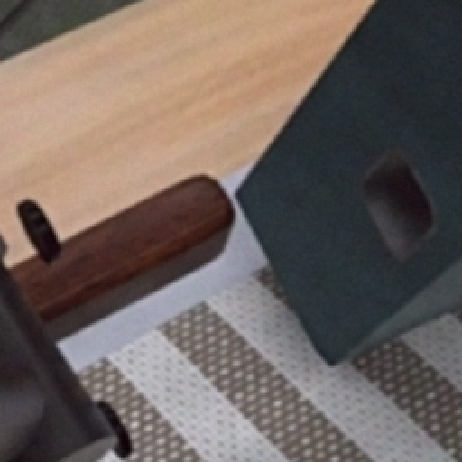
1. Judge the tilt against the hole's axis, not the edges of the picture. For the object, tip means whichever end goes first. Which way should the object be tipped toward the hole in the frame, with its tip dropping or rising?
dropping
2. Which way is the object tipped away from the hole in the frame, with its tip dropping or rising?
rising
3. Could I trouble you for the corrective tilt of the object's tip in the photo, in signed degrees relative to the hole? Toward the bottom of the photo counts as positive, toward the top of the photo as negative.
+4.1°
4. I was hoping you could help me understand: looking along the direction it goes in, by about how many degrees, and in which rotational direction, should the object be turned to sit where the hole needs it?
8.7° clockwise
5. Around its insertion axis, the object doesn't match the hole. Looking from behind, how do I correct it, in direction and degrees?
Clockwise by 8.7°
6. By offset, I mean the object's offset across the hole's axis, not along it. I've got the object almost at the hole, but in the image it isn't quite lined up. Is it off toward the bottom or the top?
top
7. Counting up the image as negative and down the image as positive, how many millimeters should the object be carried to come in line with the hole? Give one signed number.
+9.6 mm
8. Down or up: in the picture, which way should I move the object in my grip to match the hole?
down
